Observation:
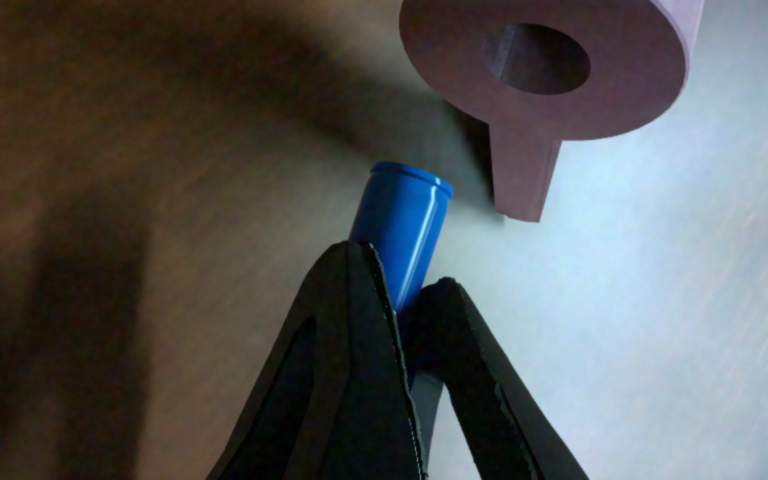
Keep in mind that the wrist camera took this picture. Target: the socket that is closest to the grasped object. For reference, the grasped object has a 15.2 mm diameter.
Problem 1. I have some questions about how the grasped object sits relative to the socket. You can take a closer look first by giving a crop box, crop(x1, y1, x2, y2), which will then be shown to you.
crop(280, 0, 750, 470)
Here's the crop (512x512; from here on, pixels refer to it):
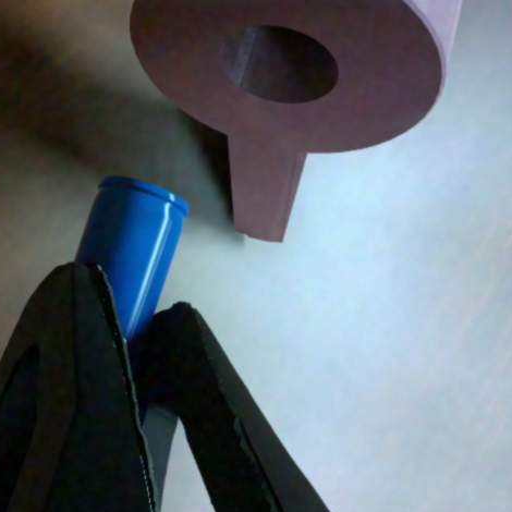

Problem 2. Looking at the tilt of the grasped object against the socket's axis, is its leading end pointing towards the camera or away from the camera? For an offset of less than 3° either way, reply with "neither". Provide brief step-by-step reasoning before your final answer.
If it were straight, the grasped object would be seen about 65° from end-on
It's seen about 75° from end-on
Its rear end leans 75 - 65 = 10° away from the camera, so its leading end points towards the camera
Answer: Towards

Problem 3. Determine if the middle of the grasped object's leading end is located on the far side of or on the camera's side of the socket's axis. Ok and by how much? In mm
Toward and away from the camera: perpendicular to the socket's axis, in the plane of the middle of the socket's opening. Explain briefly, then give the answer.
Leading end at (144, 194), socket at (277, 66)
Gap along the axis ≈ 27.8 mm
Pushed straight in, it lands at (193, 57)
Its miss has a component of 16.4 px away from the camera
Scale that way ≈ 3.6 px/mm
Offset = 16.4 / 3.6 = 4.6 mm
Answer: Far side, 4.6 mm
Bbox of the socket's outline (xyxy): [219, 25, 338, 103]
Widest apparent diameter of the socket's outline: 121 px
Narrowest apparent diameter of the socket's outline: 74 px
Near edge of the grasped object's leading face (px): (146, 181)
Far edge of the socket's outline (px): (264, 99)
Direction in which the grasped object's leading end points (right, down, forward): [0.31, -0.94, 0.17]
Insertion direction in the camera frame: [0.32, -0.88, 0.34]
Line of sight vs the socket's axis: 53°
